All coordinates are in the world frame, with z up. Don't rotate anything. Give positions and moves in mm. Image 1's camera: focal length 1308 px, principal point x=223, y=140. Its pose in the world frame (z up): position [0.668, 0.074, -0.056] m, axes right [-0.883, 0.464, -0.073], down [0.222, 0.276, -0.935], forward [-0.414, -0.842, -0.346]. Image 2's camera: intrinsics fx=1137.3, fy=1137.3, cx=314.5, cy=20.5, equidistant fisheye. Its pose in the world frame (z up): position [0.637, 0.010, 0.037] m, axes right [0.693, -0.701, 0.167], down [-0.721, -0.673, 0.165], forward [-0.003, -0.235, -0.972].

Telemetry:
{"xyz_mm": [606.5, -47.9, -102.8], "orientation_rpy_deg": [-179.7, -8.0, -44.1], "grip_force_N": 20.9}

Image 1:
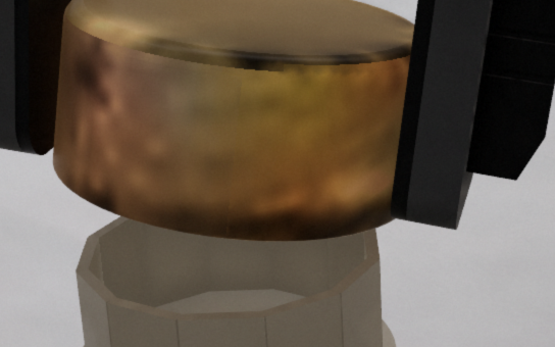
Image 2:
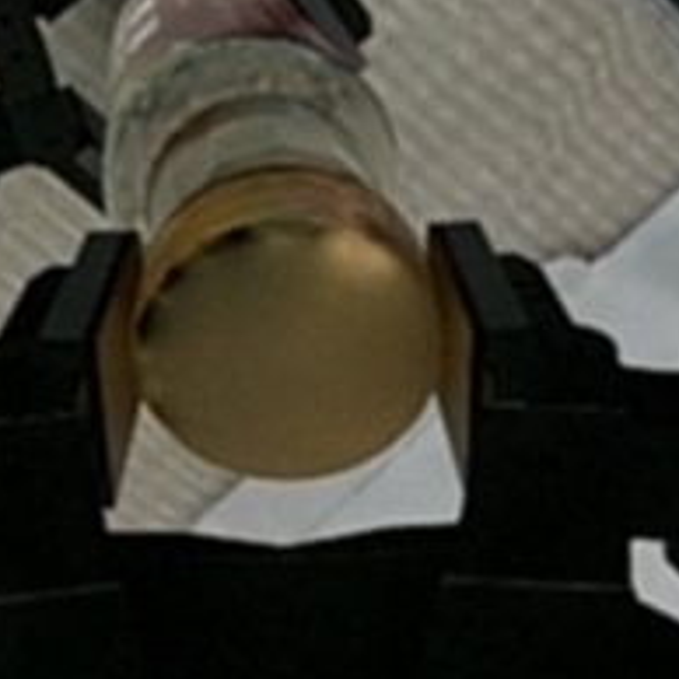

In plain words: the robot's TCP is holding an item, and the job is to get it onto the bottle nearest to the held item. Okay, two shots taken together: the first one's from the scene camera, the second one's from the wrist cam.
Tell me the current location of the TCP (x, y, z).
[606.5, -47.9, -102.8]
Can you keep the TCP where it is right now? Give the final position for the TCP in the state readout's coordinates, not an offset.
[606.5, -47.9, -102.8]
